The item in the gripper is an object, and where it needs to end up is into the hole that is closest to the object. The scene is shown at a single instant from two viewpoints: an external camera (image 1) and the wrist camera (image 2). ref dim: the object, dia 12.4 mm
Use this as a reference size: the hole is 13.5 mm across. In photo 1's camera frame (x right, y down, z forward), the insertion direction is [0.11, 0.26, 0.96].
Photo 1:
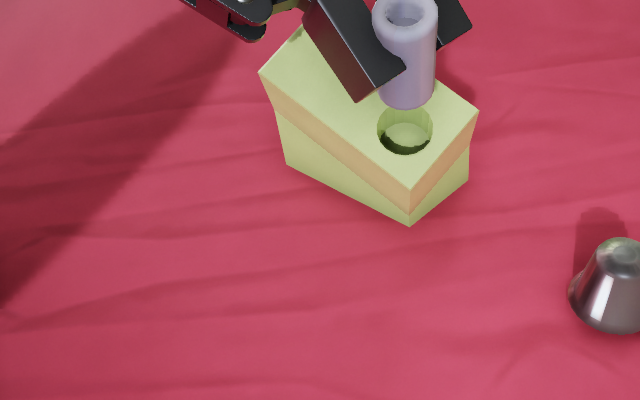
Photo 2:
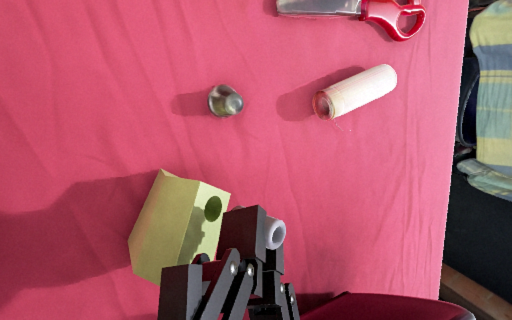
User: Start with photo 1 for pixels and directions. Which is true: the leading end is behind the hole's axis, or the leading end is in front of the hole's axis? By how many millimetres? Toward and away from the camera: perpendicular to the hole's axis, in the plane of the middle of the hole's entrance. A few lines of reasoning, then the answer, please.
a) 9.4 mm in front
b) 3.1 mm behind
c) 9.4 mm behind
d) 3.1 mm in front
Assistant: Photo 1: leading end at (405, 88), hole at (404, 128)
Photo 2: leading end at (236, 217), hole at (213, 208)
Let g be the gap along the axis, d the offset away from photo 1's camera, and s the offset to the right in photo 1
s ≈ -0.1 mm
In photo 1 it looks 8.6 mm out along the axis: 0.35 g + 0.93 d = 8.6
In photo 2 it looks 11.1 mm out along the axis: 0.77 g - 0.52 d - 0.37 s = 11.1
Solving: g = 16.4 mm, d = 3.1 mm
Answer: b
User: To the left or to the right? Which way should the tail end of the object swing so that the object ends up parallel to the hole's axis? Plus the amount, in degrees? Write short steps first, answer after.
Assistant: Leading end at (405, 88)
20 mm back along its center line: (404, 27)
If it were straight, that would be at (406, 44)
The difference has a component of 2.2 px to the left
At about 5.3 px/mm, that's 2.2 / 5.3 = 0.4 mm
Its tail end leans asin(0.4 / 20) = 1° that way, so its leading end points to the right
Answer: right, 1 degree
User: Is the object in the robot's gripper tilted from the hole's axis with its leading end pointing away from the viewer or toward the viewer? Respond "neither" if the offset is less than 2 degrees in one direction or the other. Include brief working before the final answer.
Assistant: Leading end at (405, 88)
20 mm back along its center line: (404, 27)
If it were straight, that would be at (406, 44)
The difference has a component of 17.8 px away from the viewer
At about 4.77 px/mm, that's 17.8 / 4.77 = 3.7 mm
Its tail end leans asin(3.7 / 20) = 11° that way, so its leading end points toward the viewer
Answer: toward
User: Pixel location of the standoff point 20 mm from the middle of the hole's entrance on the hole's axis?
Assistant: (405, 94)
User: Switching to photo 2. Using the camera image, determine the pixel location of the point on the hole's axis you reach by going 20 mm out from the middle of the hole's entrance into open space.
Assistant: (245, 215)
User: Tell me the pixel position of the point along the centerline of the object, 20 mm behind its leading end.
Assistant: (268, 231)
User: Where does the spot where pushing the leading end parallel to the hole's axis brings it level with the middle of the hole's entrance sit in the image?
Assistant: (209, 211)
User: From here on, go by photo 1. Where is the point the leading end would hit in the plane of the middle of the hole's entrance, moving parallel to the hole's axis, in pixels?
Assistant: (404, 116)
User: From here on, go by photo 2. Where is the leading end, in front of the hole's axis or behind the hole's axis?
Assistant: in front
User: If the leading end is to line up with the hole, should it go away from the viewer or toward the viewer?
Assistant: away
